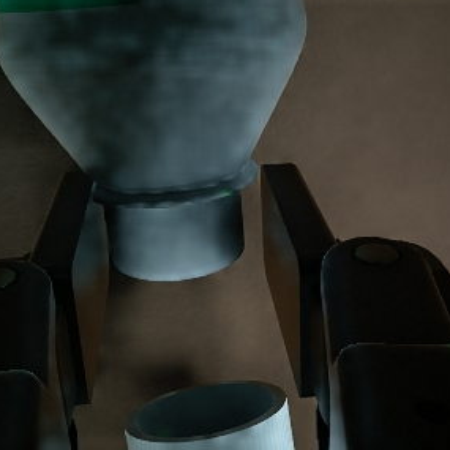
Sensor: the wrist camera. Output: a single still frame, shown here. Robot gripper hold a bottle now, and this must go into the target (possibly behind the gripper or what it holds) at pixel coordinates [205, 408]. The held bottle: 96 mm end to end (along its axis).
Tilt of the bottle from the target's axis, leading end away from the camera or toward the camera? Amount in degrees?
away, 18°
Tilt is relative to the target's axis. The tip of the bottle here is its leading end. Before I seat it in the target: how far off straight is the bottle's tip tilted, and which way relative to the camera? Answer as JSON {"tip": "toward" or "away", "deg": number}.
{"tip": "away", "deg": 18}
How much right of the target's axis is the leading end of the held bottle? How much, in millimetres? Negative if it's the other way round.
0.1
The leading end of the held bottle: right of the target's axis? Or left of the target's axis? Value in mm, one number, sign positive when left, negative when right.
-0.1
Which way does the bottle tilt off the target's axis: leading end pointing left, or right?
left
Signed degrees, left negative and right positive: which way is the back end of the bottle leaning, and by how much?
+3°
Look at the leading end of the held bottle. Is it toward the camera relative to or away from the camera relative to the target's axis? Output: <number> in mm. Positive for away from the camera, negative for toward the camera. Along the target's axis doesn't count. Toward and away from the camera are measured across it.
0.1
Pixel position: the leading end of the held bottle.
[179, 253]
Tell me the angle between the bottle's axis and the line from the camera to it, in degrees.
67°
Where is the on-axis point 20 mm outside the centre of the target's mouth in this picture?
[186, 300]
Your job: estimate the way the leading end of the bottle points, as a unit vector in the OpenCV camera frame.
[0.09, 0.93, 0.36]
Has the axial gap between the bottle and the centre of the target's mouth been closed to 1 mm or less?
no
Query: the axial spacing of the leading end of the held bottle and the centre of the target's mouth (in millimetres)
28.7 mm
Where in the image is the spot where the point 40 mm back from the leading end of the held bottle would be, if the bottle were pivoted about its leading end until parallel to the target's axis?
[140, 30]
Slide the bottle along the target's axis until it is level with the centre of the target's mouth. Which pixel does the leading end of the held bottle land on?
[205, 407]
